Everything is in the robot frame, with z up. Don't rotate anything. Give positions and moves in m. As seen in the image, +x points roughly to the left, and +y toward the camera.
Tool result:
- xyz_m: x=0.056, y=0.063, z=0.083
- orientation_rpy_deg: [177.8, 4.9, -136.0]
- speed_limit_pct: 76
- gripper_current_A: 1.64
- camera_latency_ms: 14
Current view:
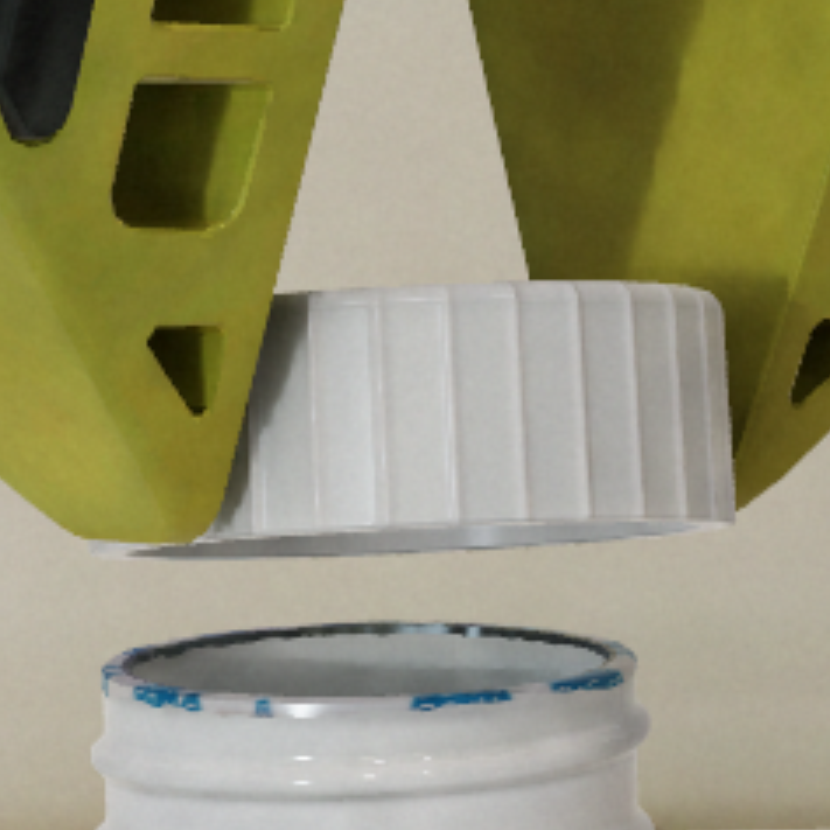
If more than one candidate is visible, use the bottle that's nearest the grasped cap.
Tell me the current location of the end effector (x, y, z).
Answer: x=0.056, y=0.063, z=0.083

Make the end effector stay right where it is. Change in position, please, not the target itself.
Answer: x=0.000, y=0.000, z=0.000
